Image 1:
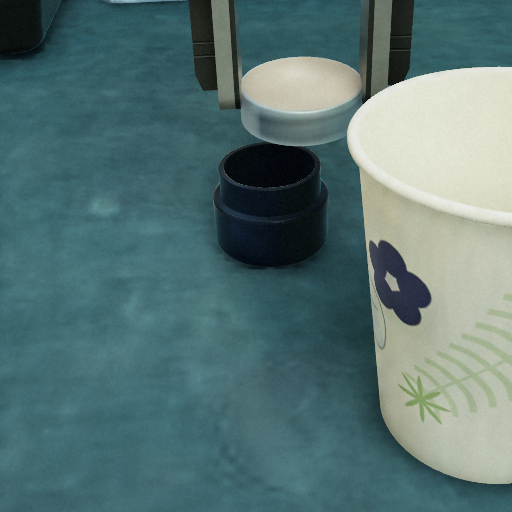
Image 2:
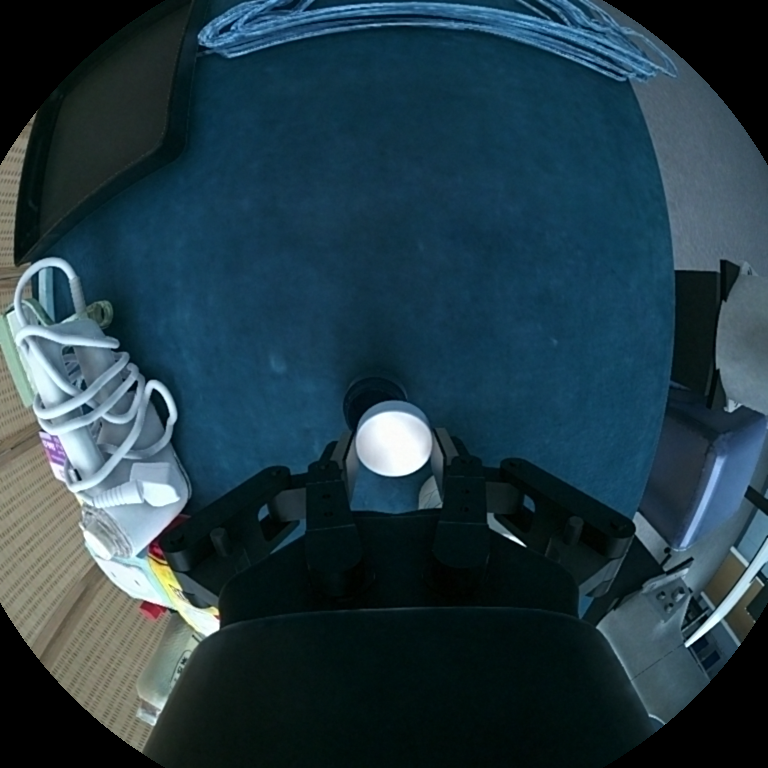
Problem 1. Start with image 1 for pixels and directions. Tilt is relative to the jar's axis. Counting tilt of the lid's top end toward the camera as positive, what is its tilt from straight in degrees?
4°
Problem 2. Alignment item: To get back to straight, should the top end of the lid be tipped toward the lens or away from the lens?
The top end should be tipped 4° away from the lens.
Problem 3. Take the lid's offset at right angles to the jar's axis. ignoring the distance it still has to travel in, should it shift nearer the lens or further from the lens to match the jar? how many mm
further from the lens, 3 mm
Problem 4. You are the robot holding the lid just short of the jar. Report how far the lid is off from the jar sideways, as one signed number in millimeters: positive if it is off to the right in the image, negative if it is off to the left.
+11 mm
